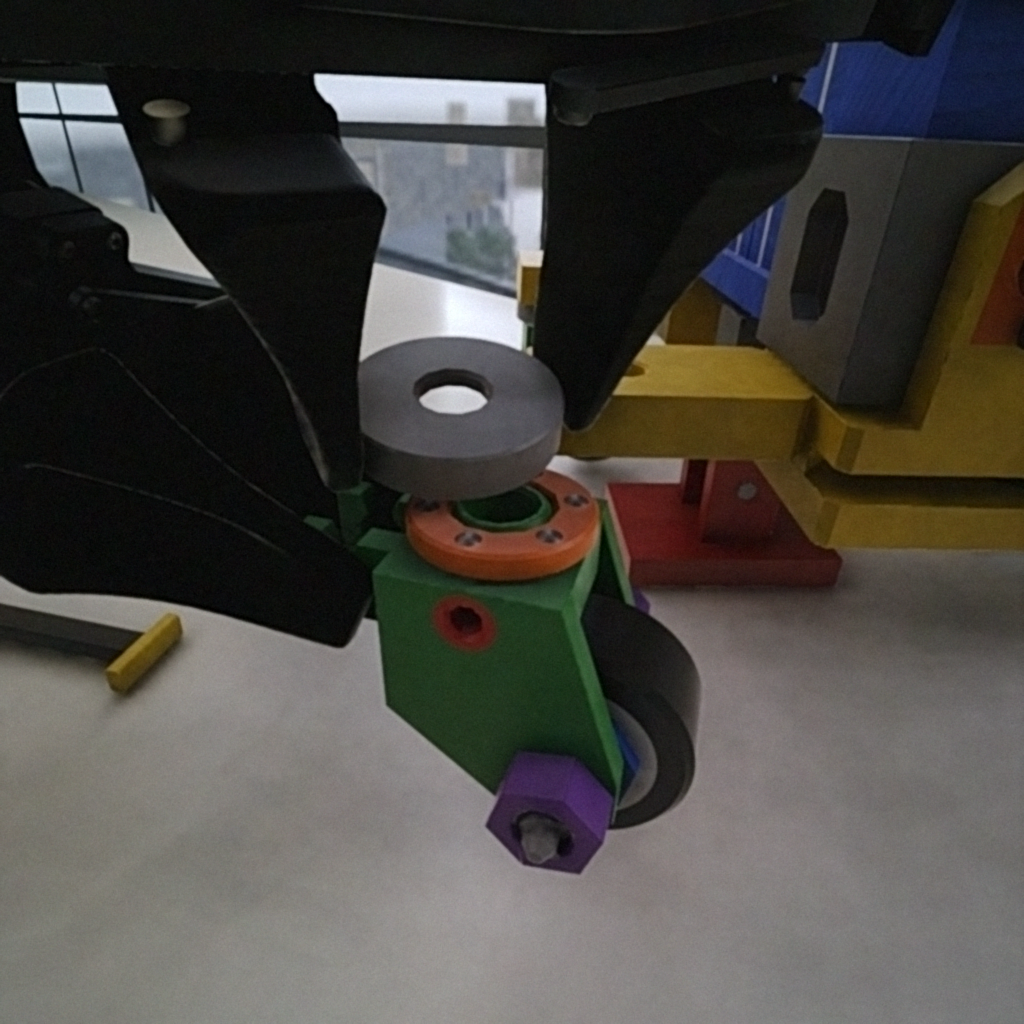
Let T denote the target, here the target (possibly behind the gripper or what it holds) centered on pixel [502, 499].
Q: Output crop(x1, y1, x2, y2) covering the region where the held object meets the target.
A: crop(210, 190, 740, 720)
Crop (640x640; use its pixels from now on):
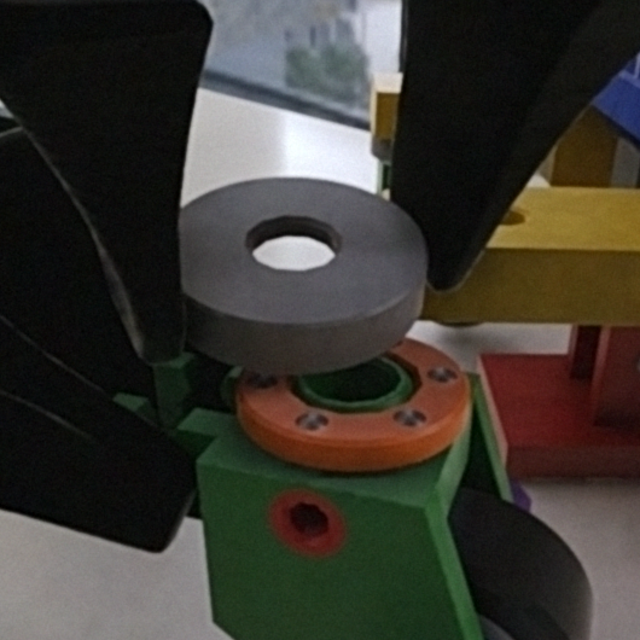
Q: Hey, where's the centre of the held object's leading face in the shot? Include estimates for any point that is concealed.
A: x=293, y=290
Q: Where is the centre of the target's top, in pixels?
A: x=353, y=373
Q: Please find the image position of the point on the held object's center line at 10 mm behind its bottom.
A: x=293, y=243
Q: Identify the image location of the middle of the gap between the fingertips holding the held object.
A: x=288, y=278
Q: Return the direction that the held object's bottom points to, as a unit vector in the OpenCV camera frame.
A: [-0.06, 0.73, 0.68]
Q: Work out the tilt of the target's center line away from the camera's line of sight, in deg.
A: 61
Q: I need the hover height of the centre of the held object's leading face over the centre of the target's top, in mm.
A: 8.7
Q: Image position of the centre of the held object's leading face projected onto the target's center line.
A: x=354, y=327
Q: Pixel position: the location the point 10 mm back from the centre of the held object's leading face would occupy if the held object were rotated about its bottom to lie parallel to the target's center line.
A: x=292, y=237
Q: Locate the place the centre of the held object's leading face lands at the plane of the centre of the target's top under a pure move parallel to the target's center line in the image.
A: x=294, y=333
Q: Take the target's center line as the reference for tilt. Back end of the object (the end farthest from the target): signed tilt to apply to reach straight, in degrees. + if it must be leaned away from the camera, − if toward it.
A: 13°
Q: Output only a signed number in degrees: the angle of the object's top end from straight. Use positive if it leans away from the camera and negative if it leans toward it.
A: -13
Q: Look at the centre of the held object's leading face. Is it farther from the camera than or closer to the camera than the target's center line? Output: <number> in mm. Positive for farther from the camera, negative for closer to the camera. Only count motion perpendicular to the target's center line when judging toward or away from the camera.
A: 15.6
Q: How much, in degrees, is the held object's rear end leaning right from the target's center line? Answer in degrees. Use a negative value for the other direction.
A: 1
